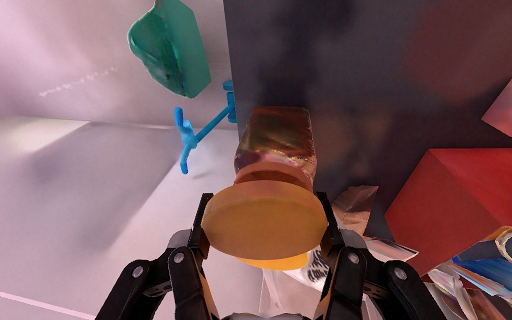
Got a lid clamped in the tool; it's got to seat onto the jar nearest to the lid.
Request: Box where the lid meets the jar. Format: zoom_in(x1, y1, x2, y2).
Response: zoom_in(180, 70, 420, 310)
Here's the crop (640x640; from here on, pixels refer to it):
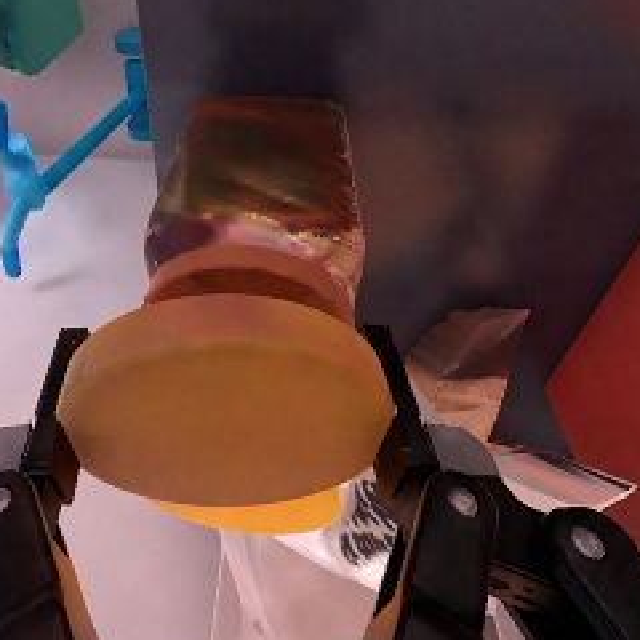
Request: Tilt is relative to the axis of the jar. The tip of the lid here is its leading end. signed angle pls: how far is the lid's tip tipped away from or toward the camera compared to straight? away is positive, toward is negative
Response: +2.1°
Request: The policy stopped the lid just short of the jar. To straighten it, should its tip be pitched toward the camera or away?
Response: Its tip should be pitched toward the camera.
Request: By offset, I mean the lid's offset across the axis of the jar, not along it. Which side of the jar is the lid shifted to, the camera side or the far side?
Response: The camera side, 22.4 mm.
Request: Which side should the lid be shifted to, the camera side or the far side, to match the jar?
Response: The far side, 22.4 mm.
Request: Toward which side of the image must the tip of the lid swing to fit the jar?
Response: Right
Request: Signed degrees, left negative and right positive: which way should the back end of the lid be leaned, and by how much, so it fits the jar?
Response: -8.7°
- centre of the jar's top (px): (243, 341)
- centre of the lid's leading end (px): (223, 400)
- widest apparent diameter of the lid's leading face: 317 px
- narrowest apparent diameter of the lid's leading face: 173 px
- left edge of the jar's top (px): (138, 325)
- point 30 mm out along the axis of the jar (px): (233, 424)
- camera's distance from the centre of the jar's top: 15.9 cm
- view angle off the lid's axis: 59.8°
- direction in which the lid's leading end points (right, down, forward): [0.01, -0.64, 0.77]
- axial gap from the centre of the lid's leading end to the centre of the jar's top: 35.0 mm
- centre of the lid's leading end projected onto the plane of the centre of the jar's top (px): (237, 297)
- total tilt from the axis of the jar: 8.9°
